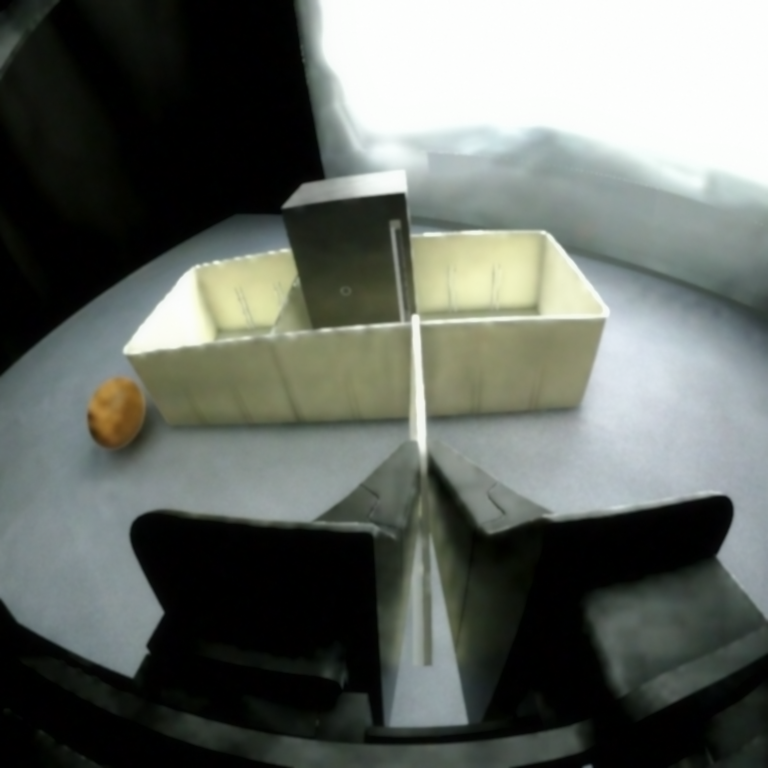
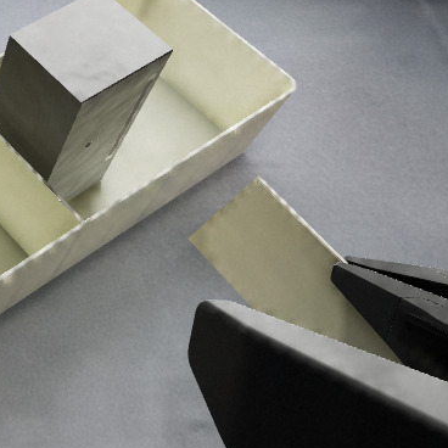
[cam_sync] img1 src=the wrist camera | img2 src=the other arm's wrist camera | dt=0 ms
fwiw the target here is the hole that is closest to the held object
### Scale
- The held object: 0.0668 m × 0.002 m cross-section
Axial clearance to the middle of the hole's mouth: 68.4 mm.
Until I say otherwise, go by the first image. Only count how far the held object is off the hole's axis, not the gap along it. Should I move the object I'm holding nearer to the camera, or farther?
I should move it nearer.
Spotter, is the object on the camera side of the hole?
No
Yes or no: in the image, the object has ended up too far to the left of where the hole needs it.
No
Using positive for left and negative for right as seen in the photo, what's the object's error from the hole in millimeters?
-5 mm
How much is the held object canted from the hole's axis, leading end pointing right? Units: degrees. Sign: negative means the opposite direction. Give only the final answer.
-1
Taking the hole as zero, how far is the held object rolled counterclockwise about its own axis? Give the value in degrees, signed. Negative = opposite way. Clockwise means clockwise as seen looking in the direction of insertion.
-5
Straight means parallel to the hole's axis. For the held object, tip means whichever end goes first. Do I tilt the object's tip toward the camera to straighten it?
No.
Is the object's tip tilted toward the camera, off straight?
Yes.
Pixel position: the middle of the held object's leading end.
(413, 377)
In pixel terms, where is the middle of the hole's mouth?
(402, 285)
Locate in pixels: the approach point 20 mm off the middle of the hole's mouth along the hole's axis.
(402, 304)
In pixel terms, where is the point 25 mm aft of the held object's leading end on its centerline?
(415, 424)
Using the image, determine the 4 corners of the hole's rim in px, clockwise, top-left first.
(390, 227), (400, 227), (411, 335), (403, 335)
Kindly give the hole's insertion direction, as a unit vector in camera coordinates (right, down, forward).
[0.03, -0.69, 0.73]
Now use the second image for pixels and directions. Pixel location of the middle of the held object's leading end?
(220, 208)
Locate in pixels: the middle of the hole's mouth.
(128, 120)
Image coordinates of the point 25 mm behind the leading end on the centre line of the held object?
(255, 244)
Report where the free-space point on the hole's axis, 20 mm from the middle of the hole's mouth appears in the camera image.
(154, 143)
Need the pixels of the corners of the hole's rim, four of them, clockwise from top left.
(147, 81), (154, 77), (112, 153), (106, 157)
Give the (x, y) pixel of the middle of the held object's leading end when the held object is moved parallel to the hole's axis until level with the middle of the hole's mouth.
(129, 124)
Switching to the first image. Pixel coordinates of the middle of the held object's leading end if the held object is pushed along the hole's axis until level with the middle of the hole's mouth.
(410, 295)
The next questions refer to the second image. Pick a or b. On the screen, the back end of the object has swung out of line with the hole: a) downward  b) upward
a
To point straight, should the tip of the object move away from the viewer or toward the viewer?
away
